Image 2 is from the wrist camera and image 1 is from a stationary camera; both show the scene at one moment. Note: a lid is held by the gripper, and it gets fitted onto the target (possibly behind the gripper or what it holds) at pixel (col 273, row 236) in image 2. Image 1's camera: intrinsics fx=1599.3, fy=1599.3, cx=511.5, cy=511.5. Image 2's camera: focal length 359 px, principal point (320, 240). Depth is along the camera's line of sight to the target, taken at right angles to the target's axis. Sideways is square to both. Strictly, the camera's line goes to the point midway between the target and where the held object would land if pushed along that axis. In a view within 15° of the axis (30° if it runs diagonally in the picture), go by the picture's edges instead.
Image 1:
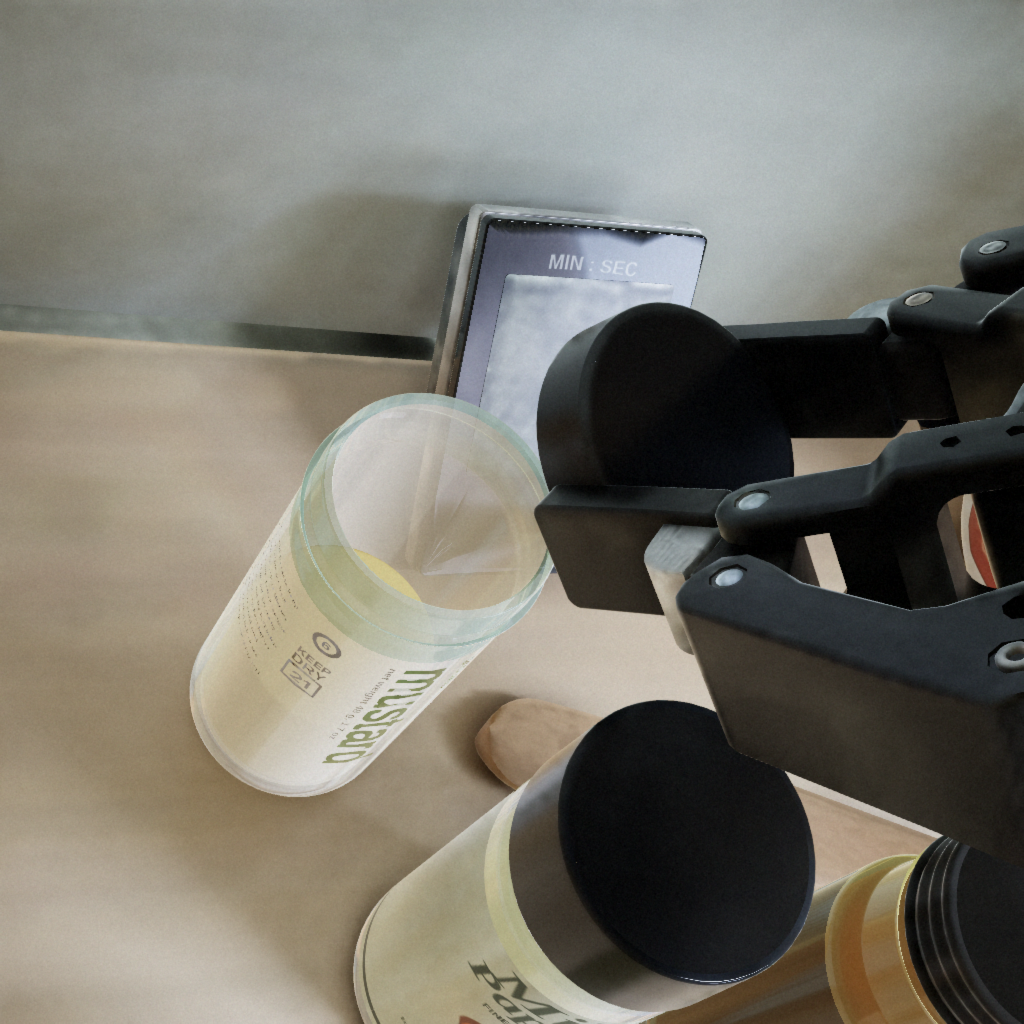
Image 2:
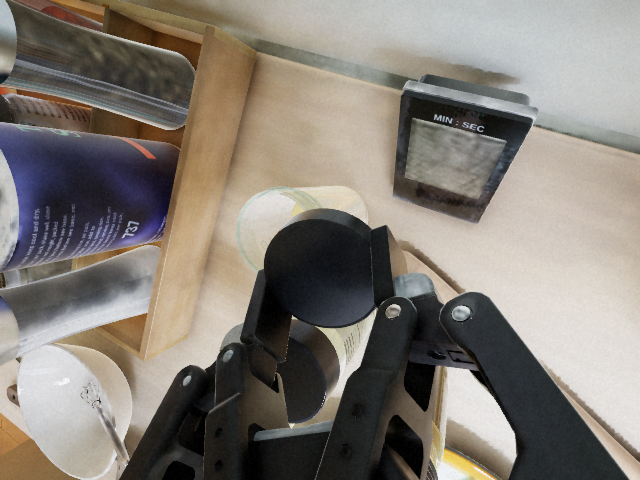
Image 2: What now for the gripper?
Tilt the lid's rear end 16° up in the image, pivoting on its leading end. Move the lid 22 mm up in the image and 28 mm away from the camera. Then slide it straight on.
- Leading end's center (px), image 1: (648, 455)
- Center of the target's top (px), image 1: (445, 501)
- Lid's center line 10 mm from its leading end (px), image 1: (684, 439)
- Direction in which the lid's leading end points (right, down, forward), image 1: [-0.58, 0.25, 0.78]
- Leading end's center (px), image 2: (328, 263)
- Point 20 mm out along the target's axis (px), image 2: (252, 242)
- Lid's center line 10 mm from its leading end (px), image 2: (322, 275)
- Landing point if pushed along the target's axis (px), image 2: (338, 257)
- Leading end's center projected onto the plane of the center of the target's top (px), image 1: (614, 490)

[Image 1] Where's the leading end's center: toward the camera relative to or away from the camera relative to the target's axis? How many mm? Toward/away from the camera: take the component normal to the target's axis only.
28 mm away

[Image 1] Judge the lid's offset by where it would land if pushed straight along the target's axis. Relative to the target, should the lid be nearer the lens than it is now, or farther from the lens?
Nearer

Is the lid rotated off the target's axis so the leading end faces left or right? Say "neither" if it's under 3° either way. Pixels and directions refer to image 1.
Left
